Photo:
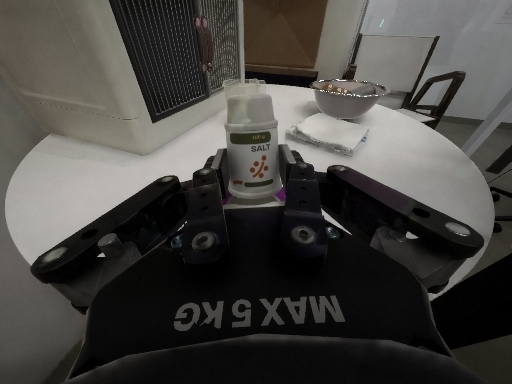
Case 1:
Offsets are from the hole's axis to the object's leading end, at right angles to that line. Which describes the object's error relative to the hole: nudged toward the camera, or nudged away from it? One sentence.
It's nudged toward the camera.

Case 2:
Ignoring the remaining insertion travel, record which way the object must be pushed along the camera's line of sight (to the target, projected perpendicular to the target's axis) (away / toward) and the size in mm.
Away, 4.3 mm

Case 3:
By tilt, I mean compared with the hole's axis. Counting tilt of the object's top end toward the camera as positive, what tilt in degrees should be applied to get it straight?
15°

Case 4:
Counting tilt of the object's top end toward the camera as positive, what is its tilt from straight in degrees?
-15°

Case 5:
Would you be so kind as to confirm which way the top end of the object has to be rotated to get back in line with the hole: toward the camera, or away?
Toward

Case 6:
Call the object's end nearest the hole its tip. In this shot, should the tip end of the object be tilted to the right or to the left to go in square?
It should be tilted to the left.
